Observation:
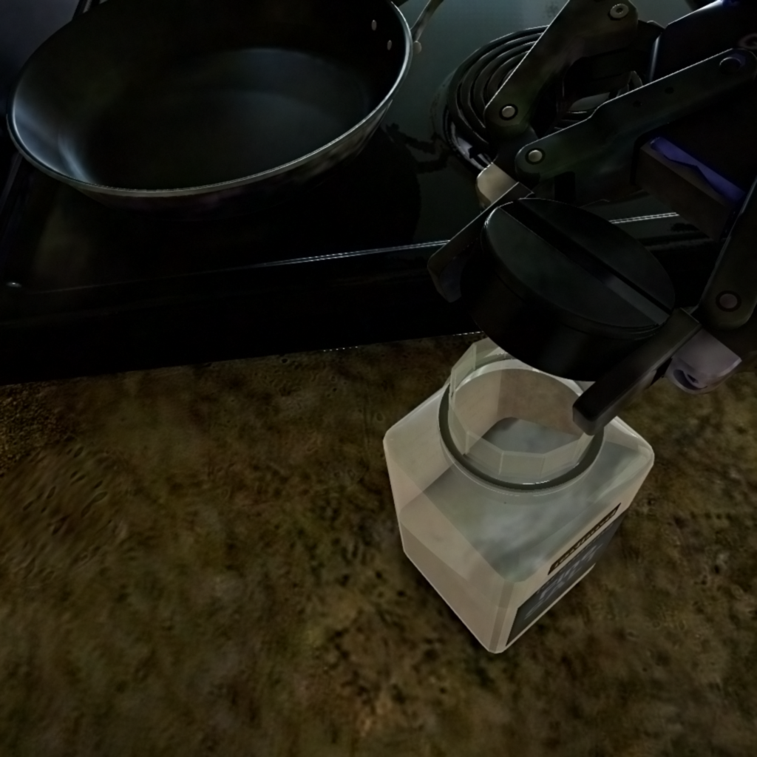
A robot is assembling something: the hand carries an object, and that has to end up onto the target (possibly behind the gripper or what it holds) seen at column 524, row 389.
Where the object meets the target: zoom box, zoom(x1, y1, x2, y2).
zoom(320, 200, 660, 540)
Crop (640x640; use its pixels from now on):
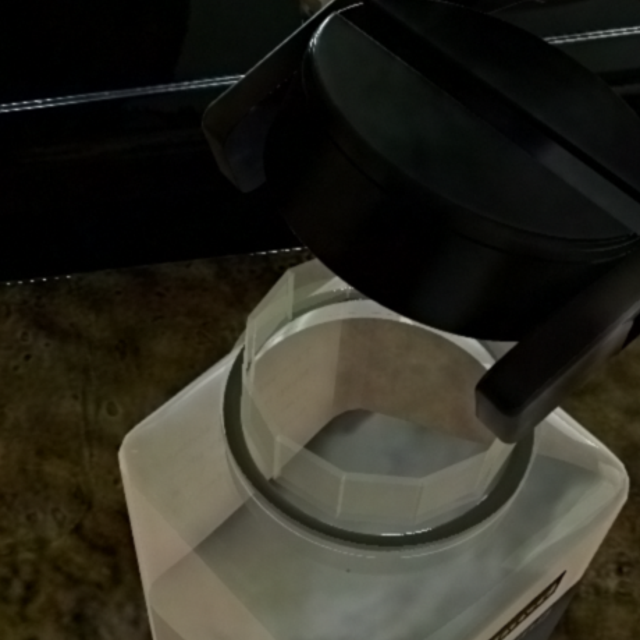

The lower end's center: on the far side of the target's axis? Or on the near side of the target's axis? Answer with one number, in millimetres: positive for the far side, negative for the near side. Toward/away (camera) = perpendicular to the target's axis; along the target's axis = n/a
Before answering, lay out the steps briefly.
Lower end at (431, 207), target at (385, 357)
Gap along the axis ≈ 28.0 mm
Pushed straight on, it lands at (410, 311)
Its miss has a component of 49.1 px to the far side
Scale that way ≈ 4.82 px/mm
Offset = 49.1 / 4.82 = 10.2 mm
=> 10.2

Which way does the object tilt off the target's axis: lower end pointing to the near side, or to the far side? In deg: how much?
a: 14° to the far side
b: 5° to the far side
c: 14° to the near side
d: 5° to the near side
c

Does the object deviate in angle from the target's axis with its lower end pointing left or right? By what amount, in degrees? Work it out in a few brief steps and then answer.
Lower end at (431, 207)
10 mm back along its center line: (461, 157)
If it were straight, that would be at (439, 163)
The difference has a component of 21.1 px right
At about 7.01 px/mm, that's 21.1 / 7.01 = 3.0 mm
Its rear end leans asin(3.0 / 10) = 17° that way, so its lower end points left
=> 17° left

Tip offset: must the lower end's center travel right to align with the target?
No
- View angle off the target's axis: 33°
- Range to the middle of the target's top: 20.7 cm
